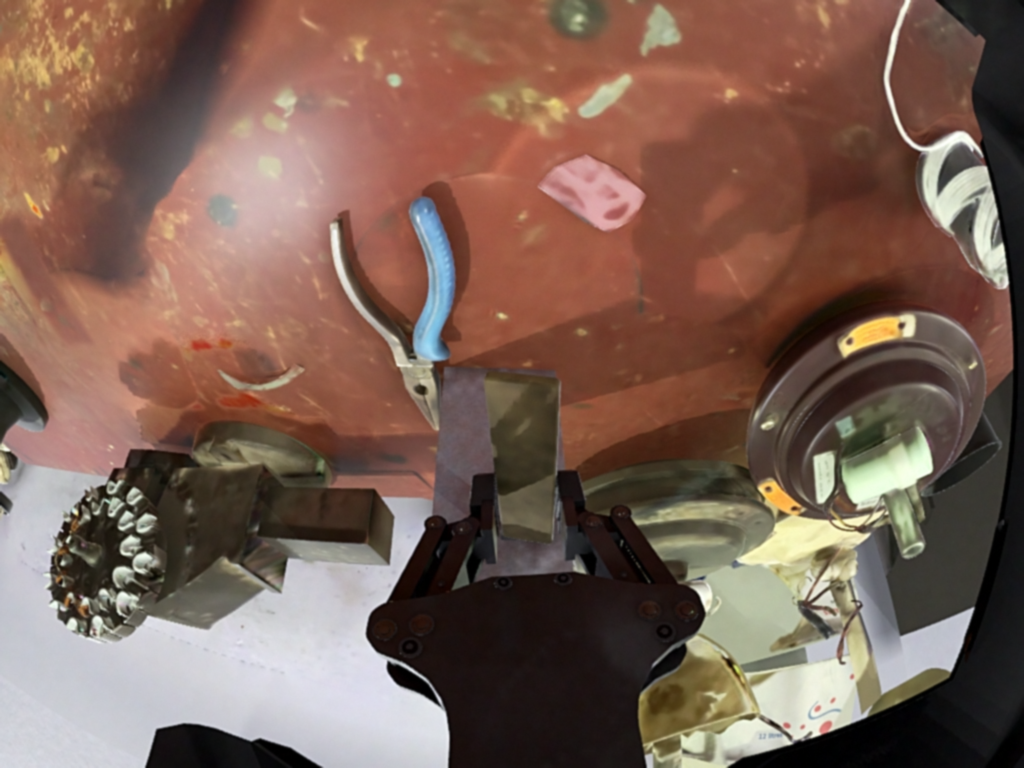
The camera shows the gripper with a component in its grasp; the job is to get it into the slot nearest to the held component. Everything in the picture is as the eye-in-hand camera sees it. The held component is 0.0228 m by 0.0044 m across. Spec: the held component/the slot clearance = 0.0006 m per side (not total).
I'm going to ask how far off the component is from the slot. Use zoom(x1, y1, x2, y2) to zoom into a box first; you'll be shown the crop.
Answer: zoom(460, 430, 620, 590)
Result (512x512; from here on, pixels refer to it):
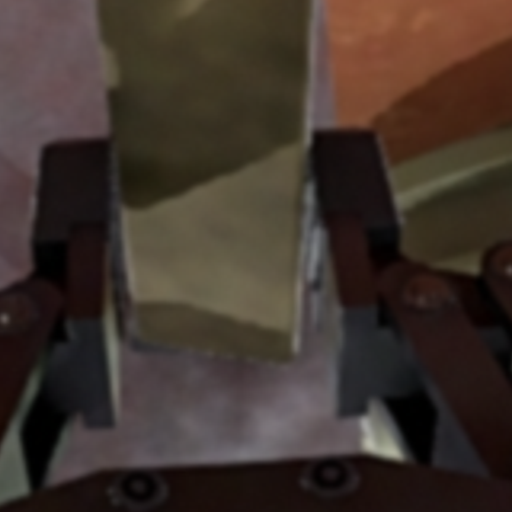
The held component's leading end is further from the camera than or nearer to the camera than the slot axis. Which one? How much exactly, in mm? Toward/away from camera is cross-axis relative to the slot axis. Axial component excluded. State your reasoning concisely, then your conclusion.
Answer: Leading end at [216, 343], slot at [209, 335]
Gap along the axis ≈ 8.6 mm
Pushed straight in, it lands at [210, 362]
Its miss has a component of 25.3 px nearer to the camera
Scale that way ≈ 6.26 px/mm
Offset = 25.3 / 6.26 = 4.0 mm
Answer: Nearer, 4.0 mm
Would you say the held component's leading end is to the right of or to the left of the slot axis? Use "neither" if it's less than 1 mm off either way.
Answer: Right
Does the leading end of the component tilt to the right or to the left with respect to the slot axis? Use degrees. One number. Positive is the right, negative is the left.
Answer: 9
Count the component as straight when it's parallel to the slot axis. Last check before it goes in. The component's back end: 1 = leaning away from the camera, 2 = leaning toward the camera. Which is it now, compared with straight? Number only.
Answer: 1
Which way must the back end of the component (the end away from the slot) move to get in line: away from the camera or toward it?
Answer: Toward it
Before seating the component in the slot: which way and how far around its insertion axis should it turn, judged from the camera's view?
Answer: counterclockwise 14°
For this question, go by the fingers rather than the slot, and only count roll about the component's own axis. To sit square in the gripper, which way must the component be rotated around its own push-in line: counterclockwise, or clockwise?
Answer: It must be rotated counterclockwise, by 15 degrees.
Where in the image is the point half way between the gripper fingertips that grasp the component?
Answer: [209, 165]
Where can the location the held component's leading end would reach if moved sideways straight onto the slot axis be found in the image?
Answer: [215, 315]
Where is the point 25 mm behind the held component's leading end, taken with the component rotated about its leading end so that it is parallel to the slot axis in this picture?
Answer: [236, 279]
